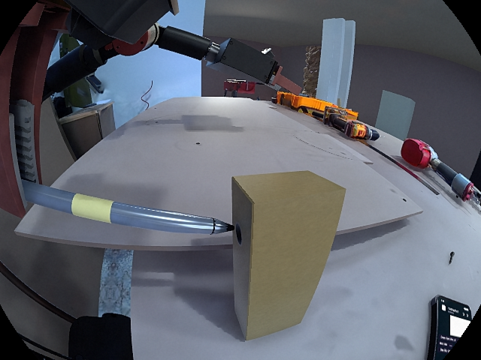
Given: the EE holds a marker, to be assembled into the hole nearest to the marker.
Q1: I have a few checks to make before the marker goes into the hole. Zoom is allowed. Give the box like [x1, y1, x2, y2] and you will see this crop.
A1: [160, 170, 260, 270]
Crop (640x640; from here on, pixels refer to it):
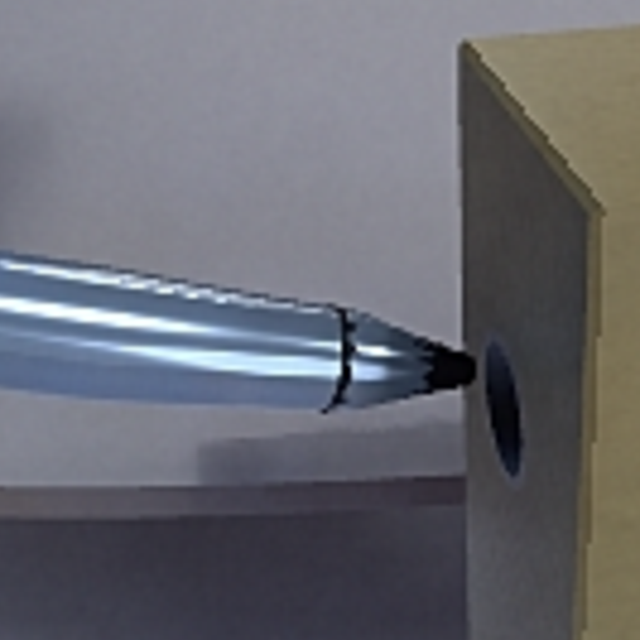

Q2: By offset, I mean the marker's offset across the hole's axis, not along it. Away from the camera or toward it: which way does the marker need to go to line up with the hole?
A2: toward

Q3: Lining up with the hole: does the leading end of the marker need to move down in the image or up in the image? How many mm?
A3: down, 2.9 mm

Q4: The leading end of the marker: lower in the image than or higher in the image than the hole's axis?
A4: higher

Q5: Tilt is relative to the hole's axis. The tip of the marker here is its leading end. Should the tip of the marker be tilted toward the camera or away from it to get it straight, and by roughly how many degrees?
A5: Toward the camera, 12.9°

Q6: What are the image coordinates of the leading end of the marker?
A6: (470, 370)

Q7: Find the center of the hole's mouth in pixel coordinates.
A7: (502, 408)

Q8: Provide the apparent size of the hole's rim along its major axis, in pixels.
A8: 139 px

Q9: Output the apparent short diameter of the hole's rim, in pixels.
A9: 30 px

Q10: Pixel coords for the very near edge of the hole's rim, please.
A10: (519, 407)

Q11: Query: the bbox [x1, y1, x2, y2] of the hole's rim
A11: [485, 340, 522, 477]

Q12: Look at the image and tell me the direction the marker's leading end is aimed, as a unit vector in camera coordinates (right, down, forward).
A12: [0.90, 0.17, 0.40]

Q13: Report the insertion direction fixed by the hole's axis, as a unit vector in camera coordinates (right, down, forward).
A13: [0.96, -0.08, 0.26]

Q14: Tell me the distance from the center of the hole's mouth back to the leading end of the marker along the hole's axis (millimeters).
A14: 1.3 mm

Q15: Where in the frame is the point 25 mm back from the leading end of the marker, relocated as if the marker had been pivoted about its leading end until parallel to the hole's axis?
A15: (106, 413)

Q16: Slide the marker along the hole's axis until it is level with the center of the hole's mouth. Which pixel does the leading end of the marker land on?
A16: (488, 367)
